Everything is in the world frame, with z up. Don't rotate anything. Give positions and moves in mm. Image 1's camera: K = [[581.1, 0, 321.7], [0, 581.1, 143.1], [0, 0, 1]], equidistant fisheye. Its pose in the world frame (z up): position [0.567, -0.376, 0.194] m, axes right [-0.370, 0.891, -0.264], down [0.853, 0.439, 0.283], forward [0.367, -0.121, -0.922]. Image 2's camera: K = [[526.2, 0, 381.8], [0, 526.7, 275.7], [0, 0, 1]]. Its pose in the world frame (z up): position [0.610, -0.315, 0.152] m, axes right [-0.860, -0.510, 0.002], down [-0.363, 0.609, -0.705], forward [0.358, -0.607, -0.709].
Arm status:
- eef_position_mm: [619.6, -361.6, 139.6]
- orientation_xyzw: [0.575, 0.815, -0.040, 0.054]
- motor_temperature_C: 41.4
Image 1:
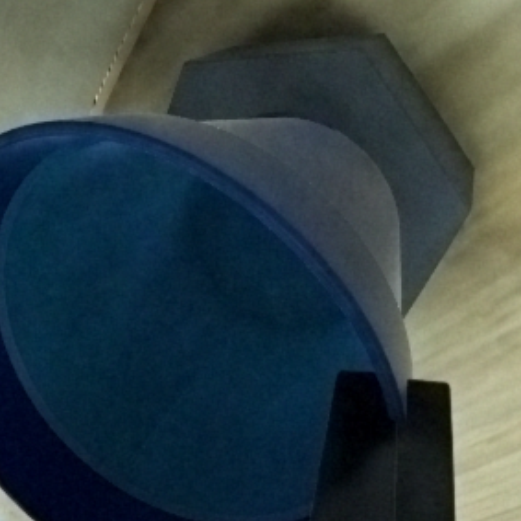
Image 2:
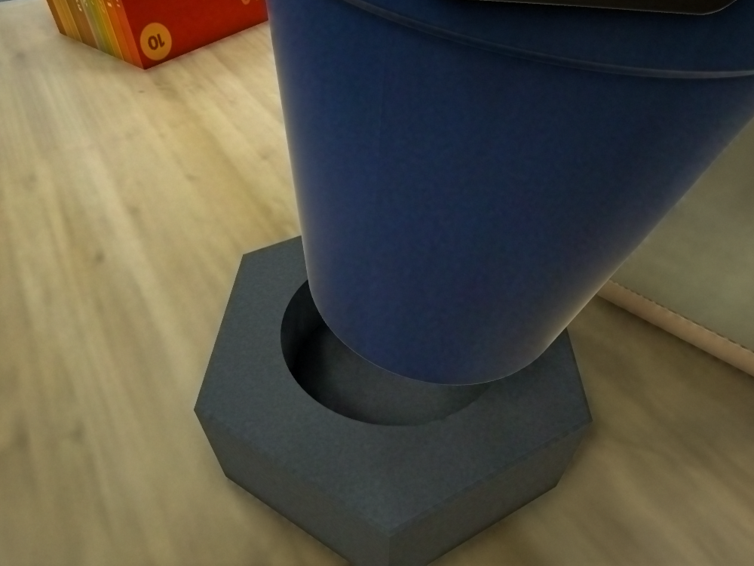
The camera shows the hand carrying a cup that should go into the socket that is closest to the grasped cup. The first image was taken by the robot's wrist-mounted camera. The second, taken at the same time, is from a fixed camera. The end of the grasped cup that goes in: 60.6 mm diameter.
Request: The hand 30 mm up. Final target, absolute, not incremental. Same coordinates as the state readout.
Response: [619.6, -361.6, 169.6]
